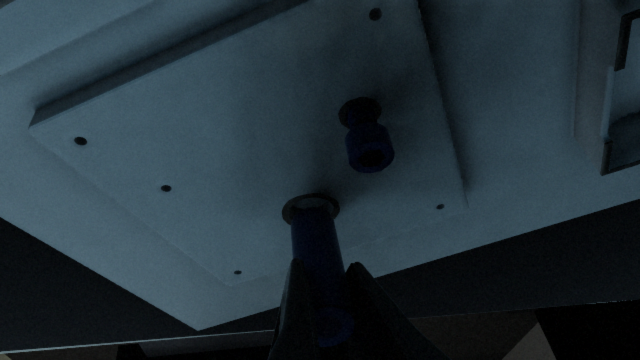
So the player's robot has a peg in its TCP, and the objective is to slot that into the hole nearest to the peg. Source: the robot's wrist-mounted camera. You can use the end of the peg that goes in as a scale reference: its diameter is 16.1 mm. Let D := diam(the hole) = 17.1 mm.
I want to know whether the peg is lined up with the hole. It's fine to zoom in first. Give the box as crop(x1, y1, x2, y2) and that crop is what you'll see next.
crop(230, 70, 520, 360)
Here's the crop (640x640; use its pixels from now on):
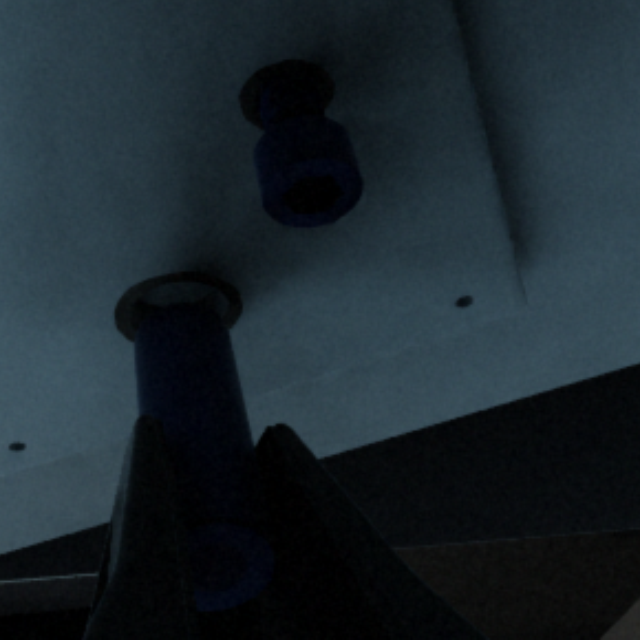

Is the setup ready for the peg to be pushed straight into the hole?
Not yet. Swing the peg's tail end 20° farther from the camera, pivoting on its leading end. Then push it straight in.
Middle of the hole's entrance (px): (179, 313)
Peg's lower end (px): (181, 341)
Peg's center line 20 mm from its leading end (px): (193, 417)
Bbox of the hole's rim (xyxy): [129, 282, 229, 341]
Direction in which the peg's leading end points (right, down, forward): [-0.10, -0.48, 0.87]
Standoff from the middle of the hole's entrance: 5.9 mm
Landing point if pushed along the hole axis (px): (178, 313)
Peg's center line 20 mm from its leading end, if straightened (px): (195, 448)
